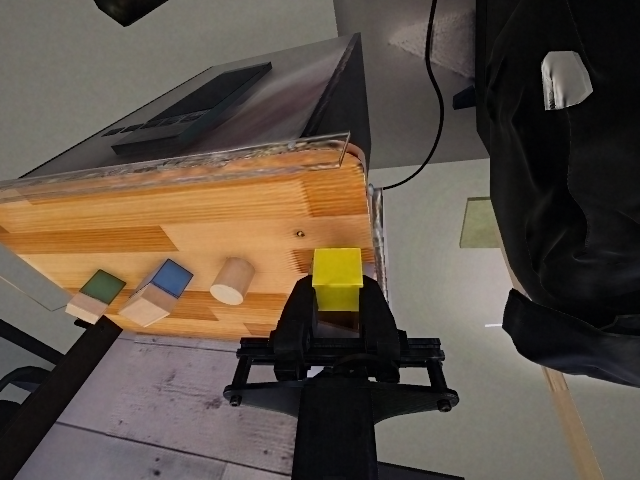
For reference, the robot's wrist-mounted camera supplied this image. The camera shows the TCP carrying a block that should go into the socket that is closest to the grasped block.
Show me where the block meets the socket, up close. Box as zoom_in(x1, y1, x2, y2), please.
zoom_in(260, 230, 380, 350)
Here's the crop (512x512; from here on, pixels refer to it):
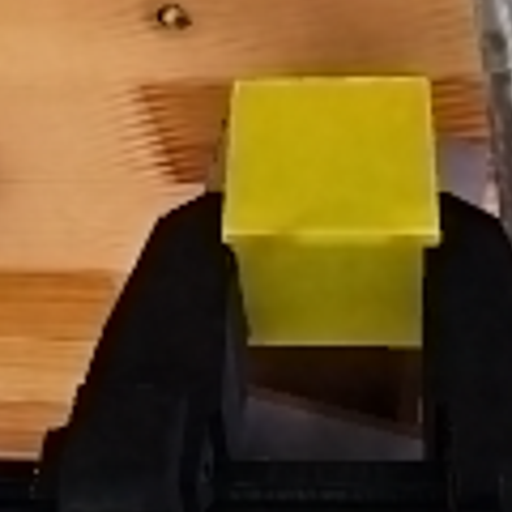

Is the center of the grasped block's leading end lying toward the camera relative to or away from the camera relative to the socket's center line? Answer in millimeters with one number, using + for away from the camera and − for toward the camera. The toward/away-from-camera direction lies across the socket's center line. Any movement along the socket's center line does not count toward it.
4

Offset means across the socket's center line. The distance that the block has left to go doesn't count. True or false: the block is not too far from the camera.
False

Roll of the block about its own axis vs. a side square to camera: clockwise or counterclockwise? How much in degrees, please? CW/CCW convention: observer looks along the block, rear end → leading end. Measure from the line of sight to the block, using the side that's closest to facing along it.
3° clockwise

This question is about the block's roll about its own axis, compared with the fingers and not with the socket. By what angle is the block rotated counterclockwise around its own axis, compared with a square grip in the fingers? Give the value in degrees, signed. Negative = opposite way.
0

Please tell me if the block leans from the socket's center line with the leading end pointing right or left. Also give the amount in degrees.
13° right

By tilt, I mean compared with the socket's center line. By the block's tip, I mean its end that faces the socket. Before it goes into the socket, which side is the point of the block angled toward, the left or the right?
It's angled toward the right.

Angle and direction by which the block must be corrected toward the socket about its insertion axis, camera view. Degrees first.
8° clockwise

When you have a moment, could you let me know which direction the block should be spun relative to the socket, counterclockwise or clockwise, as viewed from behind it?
Clockwise

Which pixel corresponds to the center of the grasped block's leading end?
(334, 266)

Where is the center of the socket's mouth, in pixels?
(326, 304)

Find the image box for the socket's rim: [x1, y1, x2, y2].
[203, 197, 435, 426]

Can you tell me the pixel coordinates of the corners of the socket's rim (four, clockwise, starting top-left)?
(245, 197), (435, 244), (417, 426), (203, 373)

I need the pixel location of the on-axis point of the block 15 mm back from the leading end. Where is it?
(331, 208)

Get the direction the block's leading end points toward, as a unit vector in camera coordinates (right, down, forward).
[0.08, 0.71, 0.70]

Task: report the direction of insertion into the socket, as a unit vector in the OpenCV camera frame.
[-0.15, 0.68, 0.72]

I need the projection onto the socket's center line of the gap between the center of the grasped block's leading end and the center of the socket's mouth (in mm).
5

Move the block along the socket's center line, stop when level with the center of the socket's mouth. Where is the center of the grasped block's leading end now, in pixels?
(328, 283)
